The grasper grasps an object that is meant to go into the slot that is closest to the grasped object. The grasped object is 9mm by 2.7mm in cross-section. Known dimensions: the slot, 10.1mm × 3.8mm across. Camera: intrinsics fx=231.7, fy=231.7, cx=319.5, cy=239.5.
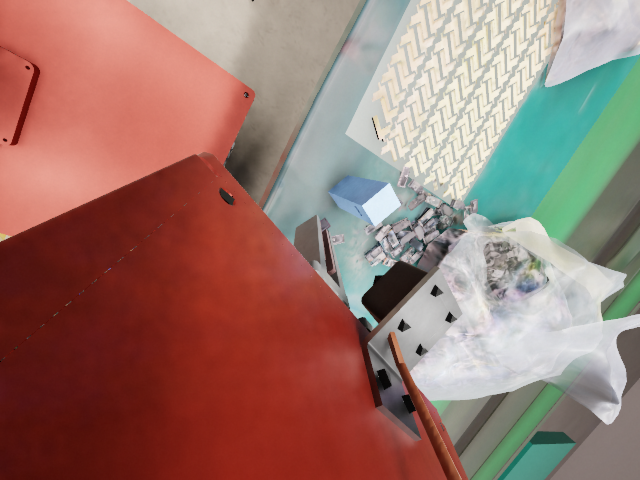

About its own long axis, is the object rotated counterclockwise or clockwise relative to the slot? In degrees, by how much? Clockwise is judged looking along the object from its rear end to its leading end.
Hard to tell from this view: somewhere between 35.0° clockwise and 6.0° counterclockwise. A closer look or another angle would help.
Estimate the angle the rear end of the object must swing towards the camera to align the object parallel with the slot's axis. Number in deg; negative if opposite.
1.3
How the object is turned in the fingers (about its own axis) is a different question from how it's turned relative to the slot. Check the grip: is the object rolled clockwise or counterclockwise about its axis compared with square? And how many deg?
Can't tell exactly from this view: probably between 24.0° clockwise and 17.0° counterclockwise. A closer look or another angle would help.
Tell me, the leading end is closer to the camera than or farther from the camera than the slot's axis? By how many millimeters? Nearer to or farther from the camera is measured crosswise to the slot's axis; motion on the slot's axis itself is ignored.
Unclear from this view: somewhere between 7.0 mm closer and 7.0 mm farther. I'd look again from closer, or from another side.
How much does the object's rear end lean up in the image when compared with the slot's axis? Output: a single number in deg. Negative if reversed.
1.2
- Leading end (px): [328, 221]
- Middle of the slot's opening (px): [358, 210]
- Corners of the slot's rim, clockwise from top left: [354, 205], [356, 206], [362, 216], [360, 215]
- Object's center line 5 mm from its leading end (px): [323, 225]
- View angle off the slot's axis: 76.7°
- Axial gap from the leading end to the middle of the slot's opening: 23.9 mm
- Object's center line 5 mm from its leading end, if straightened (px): [323, 225]
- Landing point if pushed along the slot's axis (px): [351, 202]
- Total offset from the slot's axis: 8.8 mm
